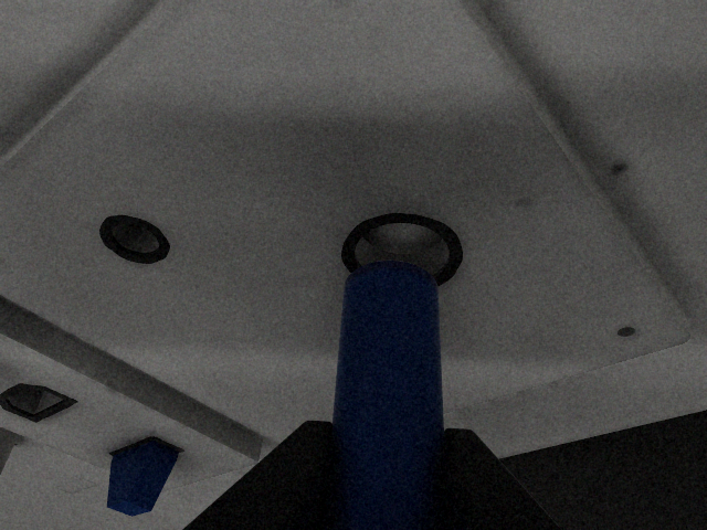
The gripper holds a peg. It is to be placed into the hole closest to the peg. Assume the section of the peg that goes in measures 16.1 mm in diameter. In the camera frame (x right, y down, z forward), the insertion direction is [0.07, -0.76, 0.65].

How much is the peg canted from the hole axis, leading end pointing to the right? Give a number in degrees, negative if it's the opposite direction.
-1
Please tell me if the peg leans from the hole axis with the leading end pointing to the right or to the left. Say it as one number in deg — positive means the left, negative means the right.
1
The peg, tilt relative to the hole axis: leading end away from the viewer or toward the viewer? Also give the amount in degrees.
0 degrees
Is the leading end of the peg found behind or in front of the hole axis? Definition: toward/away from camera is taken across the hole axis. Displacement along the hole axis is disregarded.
In front
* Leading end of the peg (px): (390, 288)
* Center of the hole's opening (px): (401, 256)
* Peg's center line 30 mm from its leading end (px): (386, 458)
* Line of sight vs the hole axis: 48 degrees
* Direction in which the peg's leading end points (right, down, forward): [0.06, -0.76, 0.64]
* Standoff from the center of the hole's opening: 9.0 mm
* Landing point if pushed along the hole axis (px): (392, 249)
